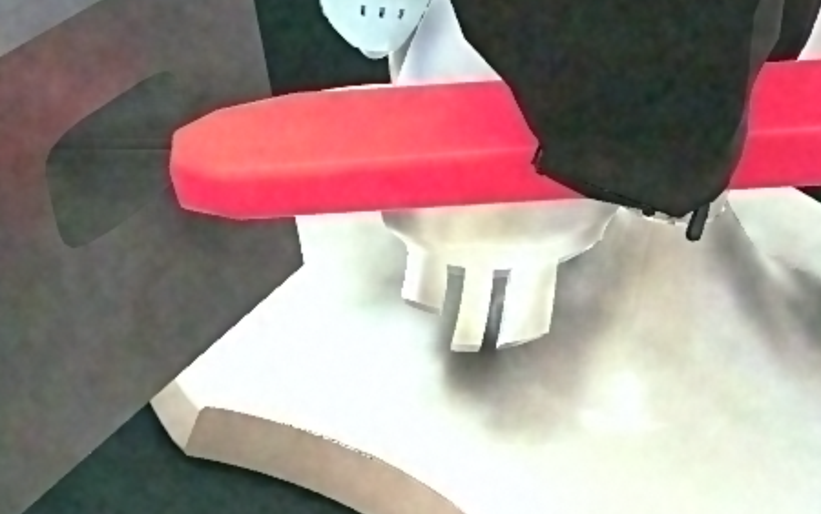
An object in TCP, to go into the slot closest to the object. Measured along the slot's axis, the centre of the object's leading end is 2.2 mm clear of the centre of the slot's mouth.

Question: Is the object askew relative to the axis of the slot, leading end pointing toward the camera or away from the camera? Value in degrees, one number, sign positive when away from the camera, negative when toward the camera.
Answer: 0

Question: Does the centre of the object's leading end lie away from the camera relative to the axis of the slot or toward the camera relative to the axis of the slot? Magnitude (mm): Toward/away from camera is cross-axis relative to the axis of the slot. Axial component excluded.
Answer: away, 7.7 mm

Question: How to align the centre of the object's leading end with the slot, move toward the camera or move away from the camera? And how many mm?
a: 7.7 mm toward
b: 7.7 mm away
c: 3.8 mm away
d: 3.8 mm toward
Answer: a

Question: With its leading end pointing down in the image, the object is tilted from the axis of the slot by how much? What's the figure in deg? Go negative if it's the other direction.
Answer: 1

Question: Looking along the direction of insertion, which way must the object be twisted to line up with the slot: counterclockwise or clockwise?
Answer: clockwise

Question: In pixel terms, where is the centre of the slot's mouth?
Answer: (122, 157)

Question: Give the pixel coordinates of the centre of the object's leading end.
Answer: (187, 156)

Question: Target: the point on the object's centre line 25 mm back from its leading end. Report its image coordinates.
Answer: (424, 150)

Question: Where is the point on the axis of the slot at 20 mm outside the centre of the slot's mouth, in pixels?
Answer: (312, 159)

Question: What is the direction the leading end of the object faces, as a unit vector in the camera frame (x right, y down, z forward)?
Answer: [-0.85, 0.00, 0.53]

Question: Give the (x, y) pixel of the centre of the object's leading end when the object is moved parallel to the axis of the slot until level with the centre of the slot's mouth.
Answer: (168, 156)

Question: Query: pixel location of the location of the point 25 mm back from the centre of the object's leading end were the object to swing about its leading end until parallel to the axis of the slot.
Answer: (425, 157)
